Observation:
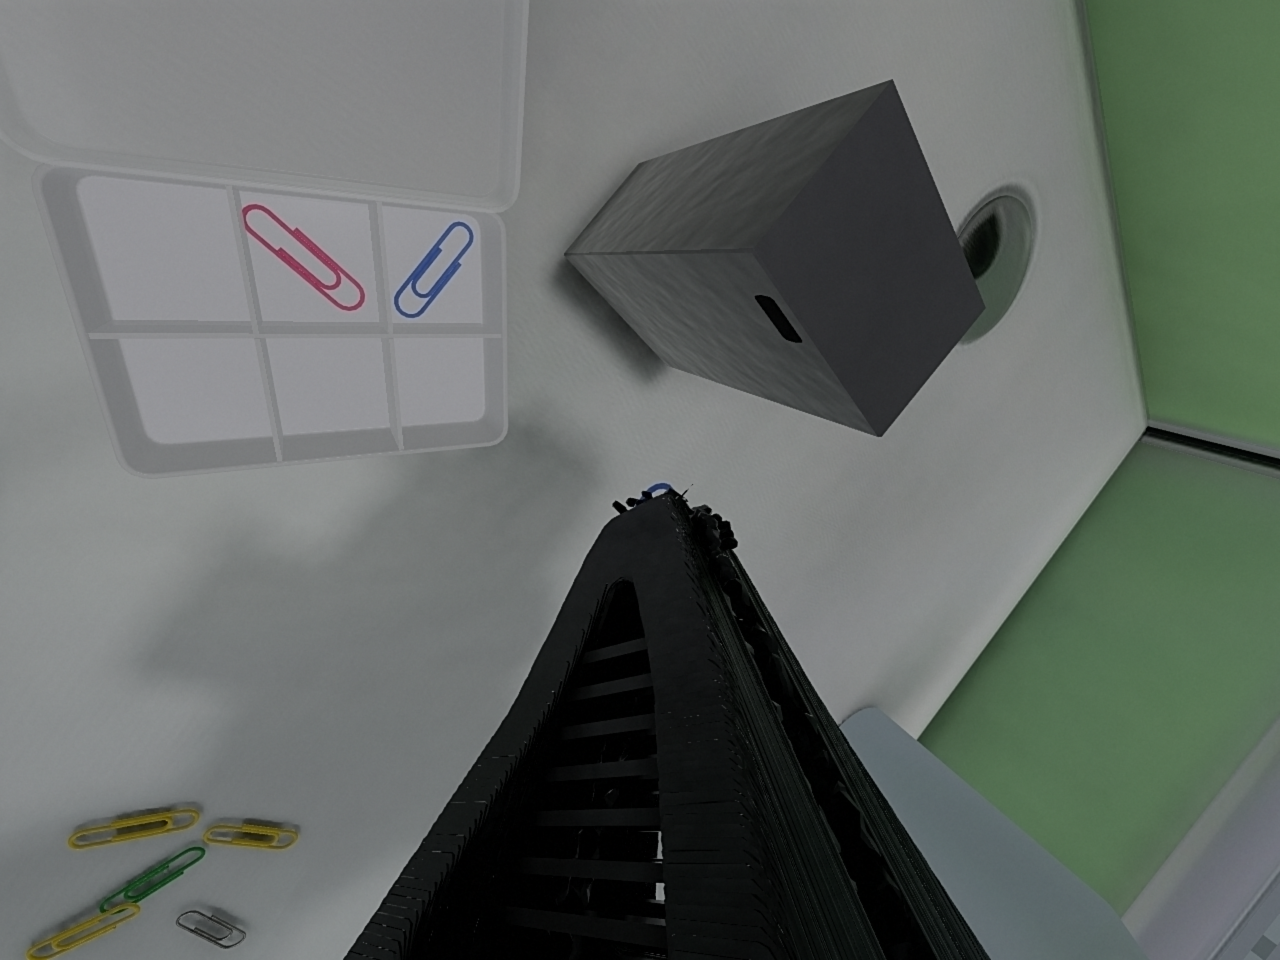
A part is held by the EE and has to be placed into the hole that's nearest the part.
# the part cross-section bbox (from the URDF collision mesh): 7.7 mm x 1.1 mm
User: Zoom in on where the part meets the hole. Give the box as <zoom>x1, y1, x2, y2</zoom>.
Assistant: <zoom>570, 180, 900, 510</zoom>
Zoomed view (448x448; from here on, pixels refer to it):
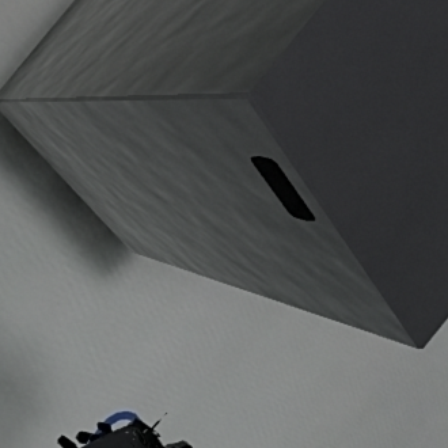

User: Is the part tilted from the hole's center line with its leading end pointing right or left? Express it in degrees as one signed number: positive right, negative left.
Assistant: -4

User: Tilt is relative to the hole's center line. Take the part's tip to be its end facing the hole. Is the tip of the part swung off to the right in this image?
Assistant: No.

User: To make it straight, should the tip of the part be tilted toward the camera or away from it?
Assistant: The tip should be tilted 4° away from the camera.

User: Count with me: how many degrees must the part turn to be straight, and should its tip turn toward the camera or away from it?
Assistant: 4 degrees, away from the camera.

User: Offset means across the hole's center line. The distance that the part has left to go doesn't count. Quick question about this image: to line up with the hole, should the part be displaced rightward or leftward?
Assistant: It should be displaced leftward.

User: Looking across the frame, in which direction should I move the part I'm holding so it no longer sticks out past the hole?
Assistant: To the left.

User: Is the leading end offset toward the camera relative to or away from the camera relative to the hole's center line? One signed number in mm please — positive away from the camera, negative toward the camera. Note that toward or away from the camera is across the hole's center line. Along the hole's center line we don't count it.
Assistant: 0.1

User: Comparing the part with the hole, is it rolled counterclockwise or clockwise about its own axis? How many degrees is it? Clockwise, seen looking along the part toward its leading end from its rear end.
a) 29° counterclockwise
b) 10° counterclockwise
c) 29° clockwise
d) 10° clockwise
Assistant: d

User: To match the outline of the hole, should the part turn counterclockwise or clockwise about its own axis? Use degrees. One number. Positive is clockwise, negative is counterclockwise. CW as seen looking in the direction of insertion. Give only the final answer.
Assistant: -10

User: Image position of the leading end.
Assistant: x=136, y=413

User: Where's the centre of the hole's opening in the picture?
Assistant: x=283, y=189

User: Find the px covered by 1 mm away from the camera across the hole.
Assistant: 3.2

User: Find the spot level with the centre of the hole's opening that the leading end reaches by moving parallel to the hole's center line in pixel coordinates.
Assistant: x=304, y=206
